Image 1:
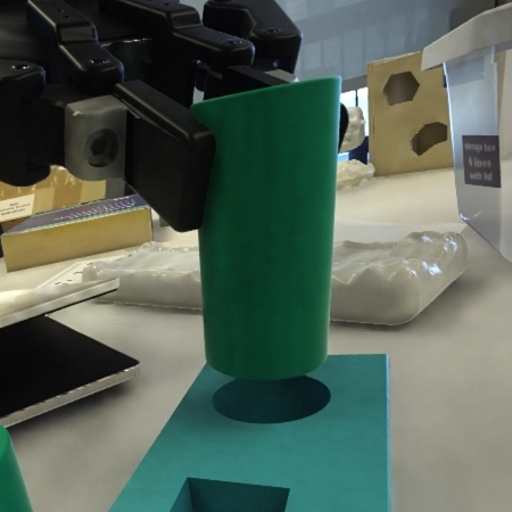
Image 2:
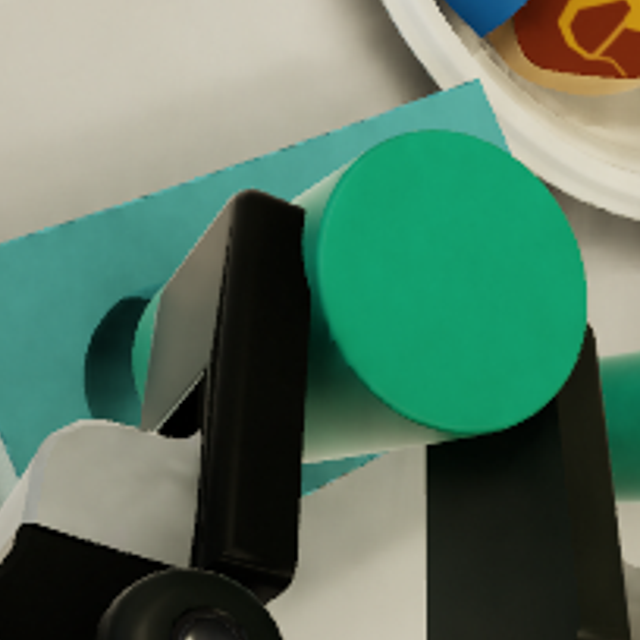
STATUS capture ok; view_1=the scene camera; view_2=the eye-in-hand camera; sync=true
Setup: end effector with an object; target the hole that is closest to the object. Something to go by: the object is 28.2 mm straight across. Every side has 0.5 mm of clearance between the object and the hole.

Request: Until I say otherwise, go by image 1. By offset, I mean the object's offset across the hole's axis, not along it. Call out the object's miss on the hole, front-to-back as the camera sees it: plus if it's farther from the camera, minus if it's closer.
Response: -3.1 mm
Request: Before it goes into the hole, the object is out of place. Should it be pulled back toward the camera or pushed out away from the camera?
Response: Pushed out
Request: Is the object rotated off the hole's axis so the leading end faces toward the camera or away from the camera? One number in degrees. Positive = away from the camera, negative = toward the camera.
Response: +2
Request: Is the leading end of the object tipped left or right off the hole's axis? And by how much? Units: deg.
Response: 4° left
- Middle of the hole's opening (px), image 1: x=268, y=396
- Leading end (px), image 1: x=264, y=355
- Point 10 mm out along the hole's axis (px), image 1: x=265, y=361
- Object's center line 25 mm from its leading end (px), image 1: x=263, y=255
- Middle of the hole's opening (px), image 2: x=183, y=381
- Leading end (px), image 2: x=233, y=366
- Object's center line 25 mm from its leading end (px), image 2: x=310, y=338
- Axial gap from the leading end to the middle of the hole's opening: 12.9 mm
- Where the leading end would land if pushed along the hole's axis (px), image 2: x=201, y=371
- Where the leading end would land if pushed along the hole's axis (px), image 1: x=267, y=401
